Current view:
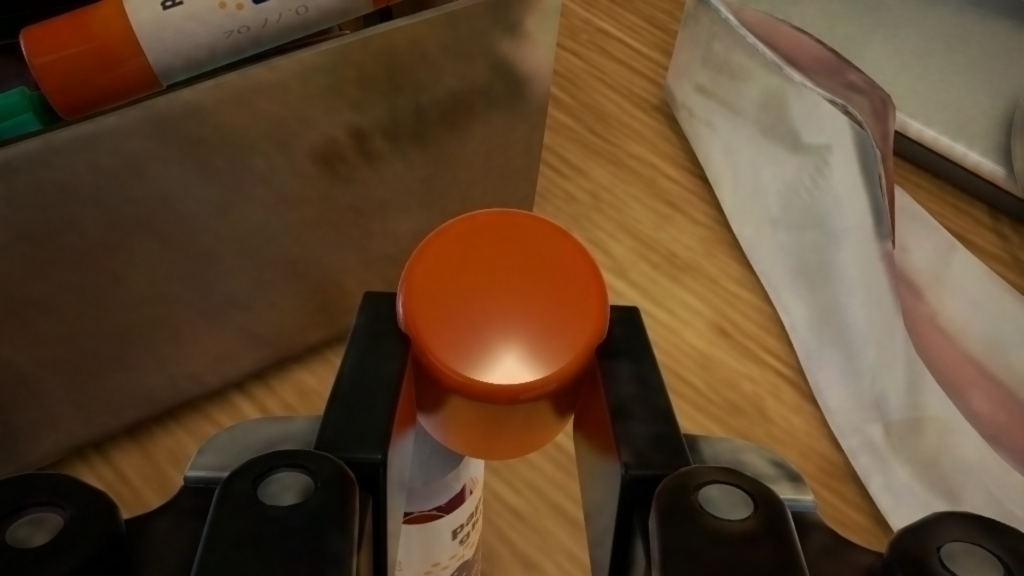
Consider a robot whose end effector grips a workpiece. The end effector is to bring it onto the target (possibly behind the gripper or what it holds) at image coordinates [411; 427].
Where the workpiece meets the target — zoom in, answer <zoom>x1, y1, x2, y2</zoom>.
<zoom>240, 76, 740, 576</zoom>
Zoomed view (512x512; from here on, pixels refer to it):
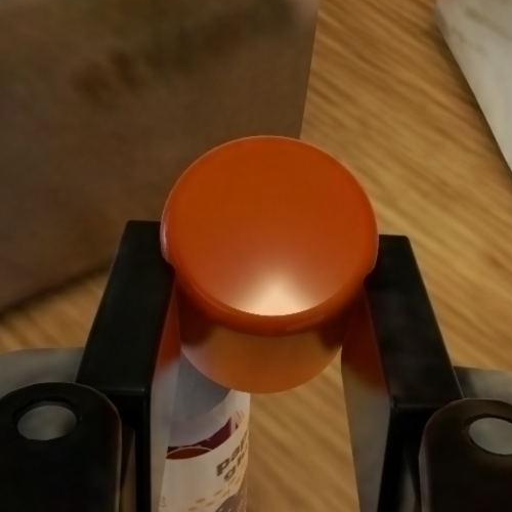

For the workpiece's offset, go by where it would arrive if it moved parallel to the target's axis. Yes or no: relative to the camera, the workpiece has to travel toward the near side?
No

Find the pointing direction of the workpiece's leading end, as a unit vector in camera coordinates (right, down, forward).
[-0.07, 0.42, 0.91]

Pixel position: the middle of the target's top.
(175, 360)

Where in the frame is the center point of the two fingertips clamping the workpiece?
(265, 290)

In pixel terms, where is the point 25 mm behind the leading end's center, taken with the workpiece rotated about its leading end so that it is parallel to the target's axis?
(266, 204)

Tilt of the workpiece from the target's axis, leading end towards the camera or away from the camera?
away

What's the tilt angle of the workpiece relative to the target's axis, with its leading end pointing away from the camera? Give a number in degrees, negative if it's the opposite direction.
10

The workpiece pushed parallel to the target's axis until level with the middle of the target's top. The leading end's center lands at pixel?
(256, 364)

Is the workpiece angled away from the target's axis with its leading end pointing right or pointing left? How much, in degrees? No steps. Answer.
left, 1°

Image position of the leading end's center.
(260, 304)

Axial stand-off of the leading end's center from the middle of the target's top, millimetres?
20.1 mm
